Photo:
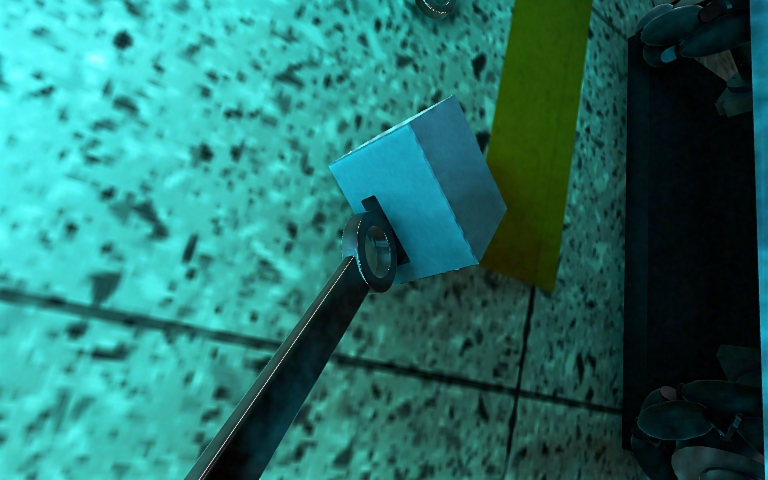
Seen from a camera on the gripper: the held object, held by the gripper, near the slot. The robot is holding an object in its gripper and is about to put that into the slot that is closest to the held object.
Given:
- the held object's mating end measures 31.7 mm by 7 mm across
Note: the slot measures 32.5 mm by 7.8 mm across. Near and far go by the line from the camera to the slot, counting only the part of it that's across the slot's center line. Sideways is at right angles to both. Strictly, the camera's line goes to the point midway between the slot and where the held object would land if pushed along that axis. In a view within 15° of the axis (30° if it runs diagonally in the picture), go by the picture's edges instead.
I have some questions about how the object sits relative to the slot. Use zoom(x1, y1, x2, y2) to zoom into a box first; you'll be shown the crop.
zoom(120, 120, 480, 480)
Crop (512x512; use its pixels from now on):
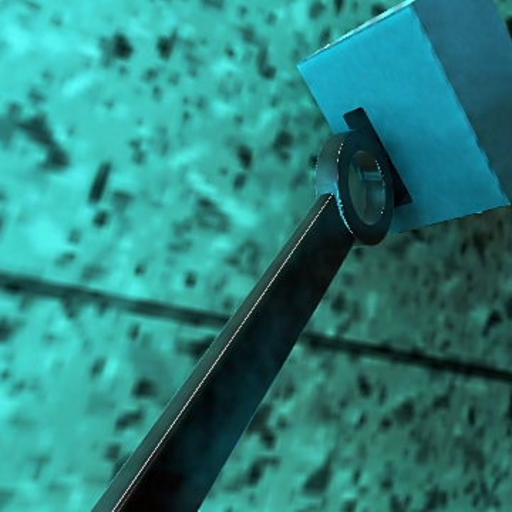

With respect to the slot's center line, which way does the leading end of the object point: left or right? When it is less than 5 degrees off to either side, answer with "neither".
Left

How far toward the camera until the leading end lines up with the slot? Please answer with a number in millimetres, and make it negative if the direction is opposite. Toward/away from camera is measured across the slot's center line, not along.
-0.3

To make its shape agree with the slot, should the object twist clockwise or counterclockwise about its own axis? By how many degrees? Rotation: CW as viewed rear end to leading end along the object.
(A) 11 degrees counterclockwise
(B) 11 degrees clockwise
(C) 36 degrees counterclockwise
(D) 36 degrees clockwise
A

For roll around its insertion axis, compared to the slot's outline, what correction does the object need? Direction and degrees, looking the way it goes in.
Counterclockwise 11°

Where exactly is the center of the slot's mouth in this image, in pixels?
[378, 159]

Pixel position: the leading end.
[376, 159]

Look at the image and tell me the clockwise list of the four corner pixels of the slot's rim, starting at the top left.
[341, 115], [362, 106], [413, 202], [393, 208]

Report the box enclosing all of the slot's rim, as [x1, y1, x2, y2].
[341, 106, 413, 208]

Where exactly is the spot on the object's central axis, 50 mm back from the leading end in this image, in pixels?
[304, 270]

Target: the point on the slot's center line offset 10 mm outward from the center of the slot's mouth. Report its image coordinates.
[363, 174]

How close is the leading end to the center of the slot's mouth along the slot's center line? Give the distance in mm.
1.0 mm

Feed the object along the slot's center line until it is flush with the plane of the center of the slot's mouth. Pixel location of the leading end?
[378, 157]

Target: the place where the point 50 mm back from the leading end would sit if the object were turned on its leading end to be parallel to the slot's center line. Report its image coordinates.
[282, 255]

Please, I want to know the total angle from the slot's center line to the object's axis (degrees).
7 degrees
